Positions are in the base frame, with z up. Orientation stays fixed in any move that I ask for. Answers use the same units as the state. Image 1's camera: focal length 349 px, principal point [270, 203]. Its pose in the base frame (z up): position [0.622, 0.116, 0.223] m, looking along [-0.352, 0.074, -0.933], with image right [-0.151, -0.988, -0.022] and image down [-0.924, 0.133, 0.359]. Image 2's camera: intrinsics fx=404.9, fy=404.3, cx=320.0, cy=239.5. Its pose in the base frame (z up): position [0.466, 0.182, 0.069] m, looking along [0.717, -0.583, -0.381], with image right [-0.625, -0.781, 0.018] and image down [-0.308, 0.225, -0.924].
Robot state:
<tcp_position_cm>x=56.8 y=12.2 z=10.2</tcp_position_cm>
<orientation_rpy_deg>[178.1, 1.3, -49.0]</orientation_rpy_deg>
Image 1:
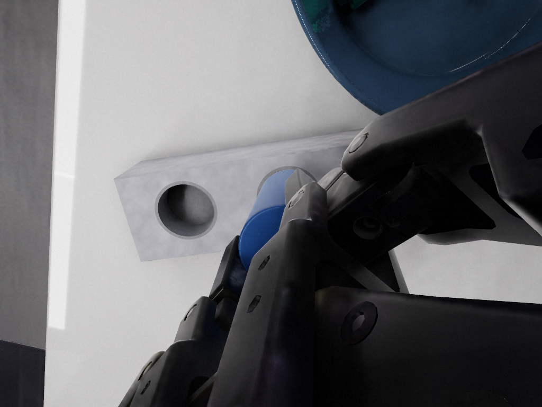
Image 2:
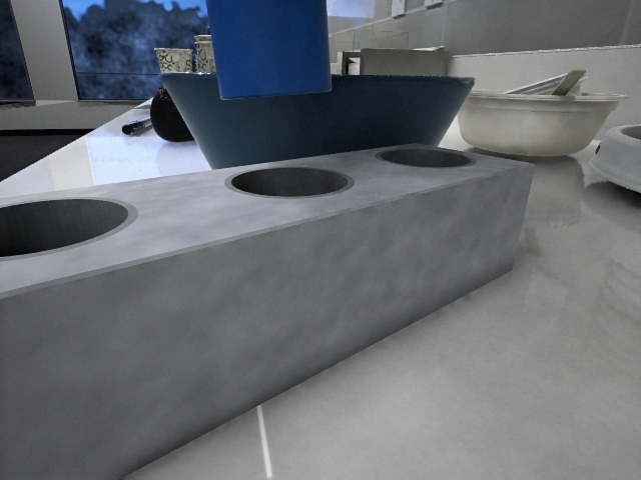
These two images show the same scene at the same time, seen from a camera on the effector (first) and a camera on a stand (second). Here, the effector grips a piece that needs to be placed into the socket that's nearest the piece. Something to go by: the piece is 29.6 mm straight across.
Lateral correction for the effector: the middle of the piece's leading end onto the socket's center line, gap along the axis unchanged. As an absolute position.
x=56.1 y=12.3 z=10.2
